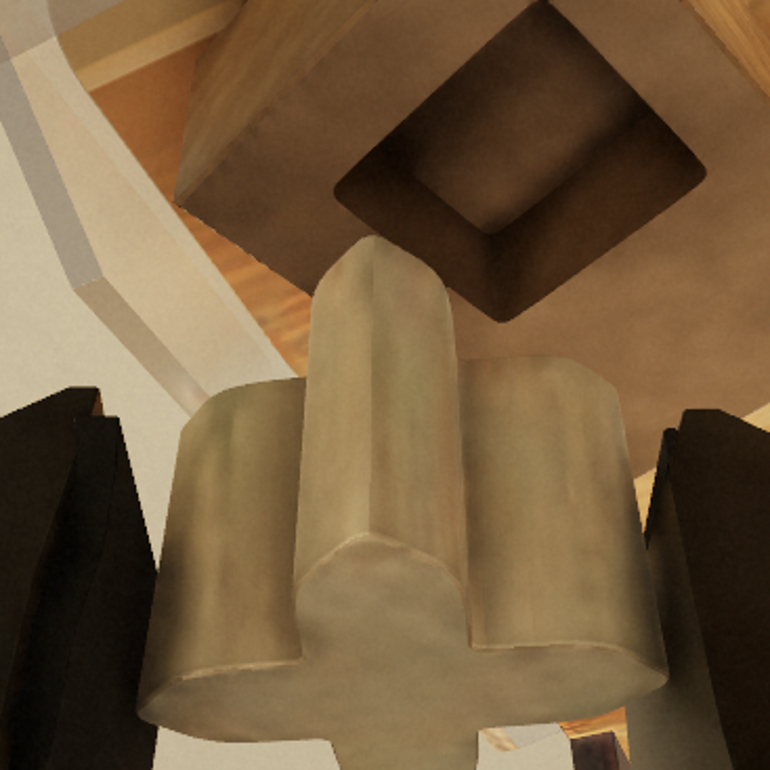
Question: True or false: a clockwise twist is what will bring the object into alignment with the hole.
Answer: True
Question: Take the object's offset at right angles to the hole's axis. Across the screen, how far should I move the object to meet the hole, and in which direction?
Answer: 12.3 mm to the right
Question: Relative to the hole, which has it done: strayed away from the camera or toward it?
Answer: toward
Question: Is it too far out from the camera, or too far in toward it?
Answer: Too far in toward the camera, 1.8 mm.
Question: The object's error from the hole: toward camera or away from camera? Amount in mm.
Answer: Toward camera, 1.8 mm.
